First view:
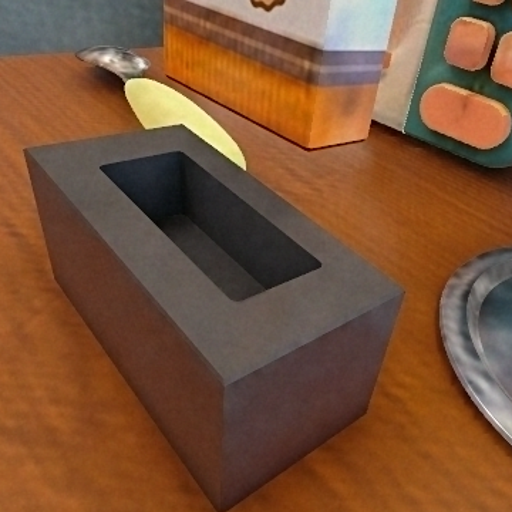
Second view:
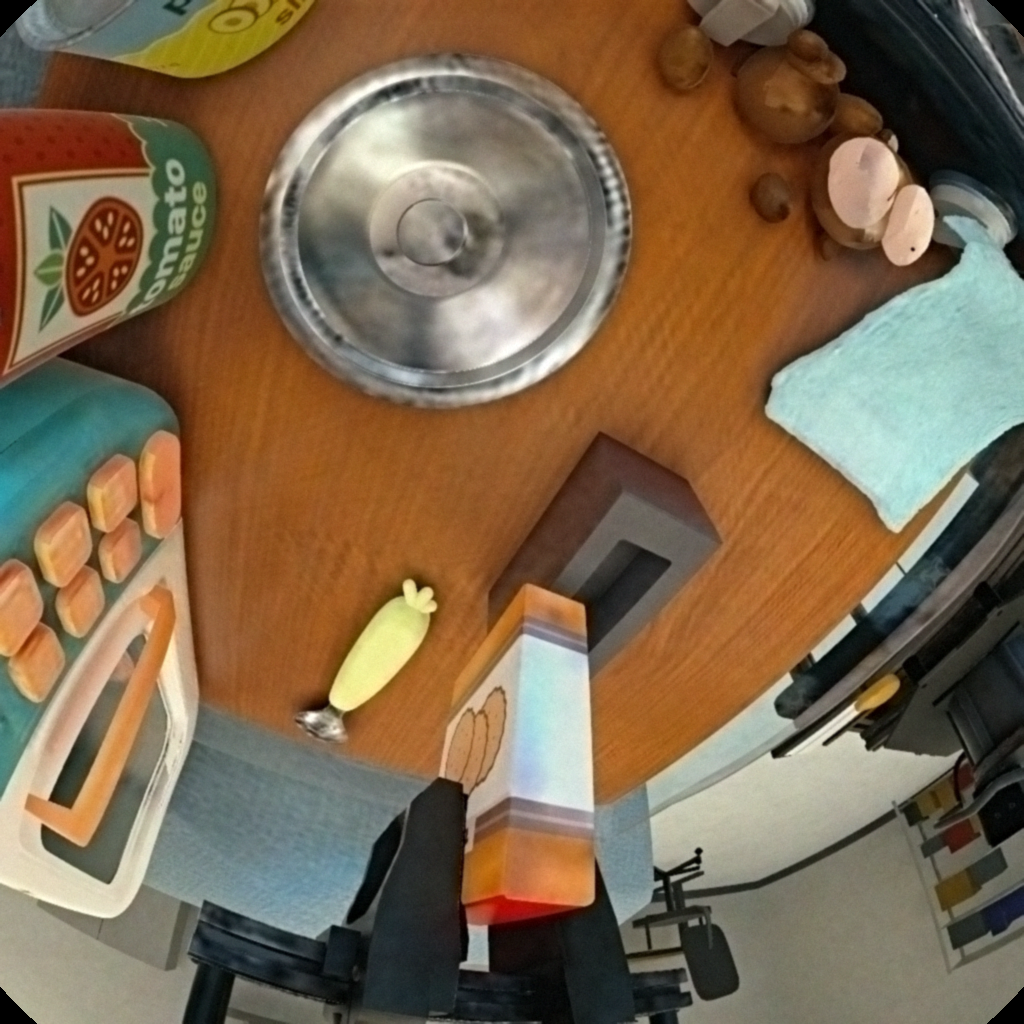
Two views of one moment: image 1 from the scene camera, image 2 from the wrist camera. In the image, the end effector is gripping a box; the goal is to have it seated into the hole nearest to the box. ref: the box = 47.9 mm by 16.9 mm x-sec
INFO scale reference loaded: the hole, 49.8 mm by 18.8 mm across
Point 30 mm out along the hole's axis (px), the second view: (612, 692)
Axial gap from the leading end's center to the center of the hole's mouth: 12.5 mm
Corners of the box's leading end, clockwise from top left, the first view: (162, 78), (224, 75), (368, 143), (307, 155)
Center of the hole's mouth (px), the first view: (202, 212)
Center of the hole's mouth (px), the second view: (597, 609)
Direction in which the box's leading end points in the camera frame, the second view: [0.07, -0.56, 0.82]
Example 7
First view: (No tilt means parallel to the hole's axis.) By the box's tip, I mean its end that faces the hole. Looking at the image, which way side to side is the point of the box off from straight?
Left
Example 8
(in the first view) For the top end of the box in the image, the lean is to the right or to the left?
right
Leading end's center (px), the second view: (514, 645)
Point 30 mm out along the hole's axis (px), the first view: (201, 41)
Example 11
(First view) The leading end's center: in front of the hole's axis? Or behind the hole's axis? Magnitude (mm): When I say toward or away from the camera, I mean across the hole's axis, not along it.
22.2 mm behind
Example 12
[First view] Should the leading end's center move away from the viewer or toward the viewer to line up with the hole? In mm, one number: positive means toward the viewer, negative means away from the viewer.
22.2
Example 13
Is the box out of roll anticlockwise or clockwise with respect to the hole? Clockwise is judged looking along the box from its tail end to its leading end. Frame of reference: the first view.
Anticlockwise
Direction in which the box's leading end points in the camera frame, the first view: [-0.17, 0.81, 0.56]
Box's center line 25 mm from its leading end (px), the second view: (507, 723)
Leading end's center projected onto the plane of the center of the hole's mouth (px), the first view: (255, 163)
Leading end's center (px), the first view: (259, 108)
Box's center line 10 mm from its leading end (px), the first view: (263, 58)
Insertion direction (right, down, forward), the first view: [-0.15, 0.77, 0.62]
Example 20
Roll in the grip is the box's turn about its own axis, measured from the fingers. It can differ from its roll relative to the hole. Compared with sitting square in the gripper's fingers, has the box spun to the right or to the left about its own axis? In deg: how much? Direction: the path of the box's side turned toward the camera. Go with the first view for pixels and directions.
3° right
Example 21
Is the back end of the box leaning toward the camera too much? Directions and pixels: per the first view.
No
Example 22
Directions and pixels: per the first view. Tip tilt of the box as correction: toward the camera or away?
As correction, the tip should be tilted 4° away from the camera.
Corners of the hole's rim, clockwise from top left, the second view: (621, 537), (673, 562), (577, 664), (527, 648)
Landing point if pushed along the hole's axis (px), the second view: (513, 613)
